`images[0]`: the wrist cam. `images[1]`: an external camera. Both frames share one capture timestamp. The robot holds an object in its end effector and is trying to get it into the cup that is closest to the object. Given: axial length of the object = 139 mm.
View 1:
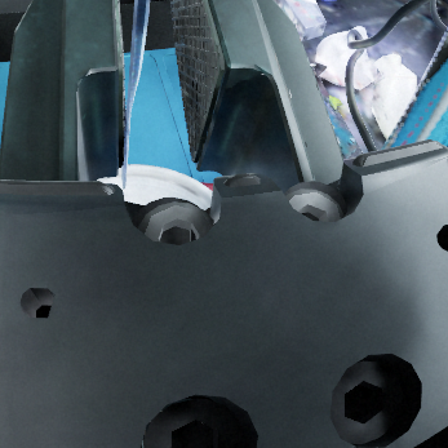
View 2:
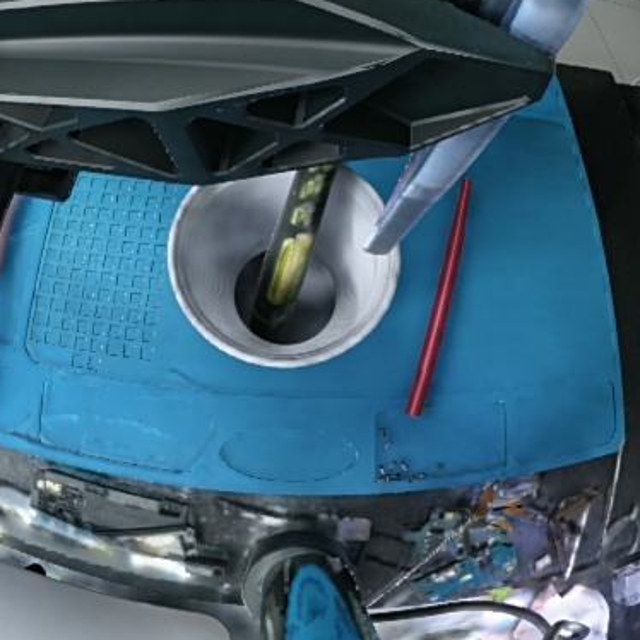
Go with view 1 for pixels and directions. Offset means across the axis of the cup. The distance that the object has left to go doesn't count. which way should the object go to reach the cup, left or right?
right
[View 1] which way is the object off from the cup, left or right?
left
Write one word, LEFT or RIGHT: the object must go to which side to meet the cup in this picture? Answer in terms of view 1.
RIGHT
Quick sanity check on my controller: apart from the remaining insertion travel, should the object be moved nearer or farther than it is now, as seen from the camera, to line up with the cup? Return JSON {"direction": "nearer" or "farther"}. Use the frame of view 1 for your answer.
{"direction": "nearer"}
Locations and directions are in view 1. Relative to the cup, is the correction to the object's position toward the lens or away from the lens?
Toward the lens
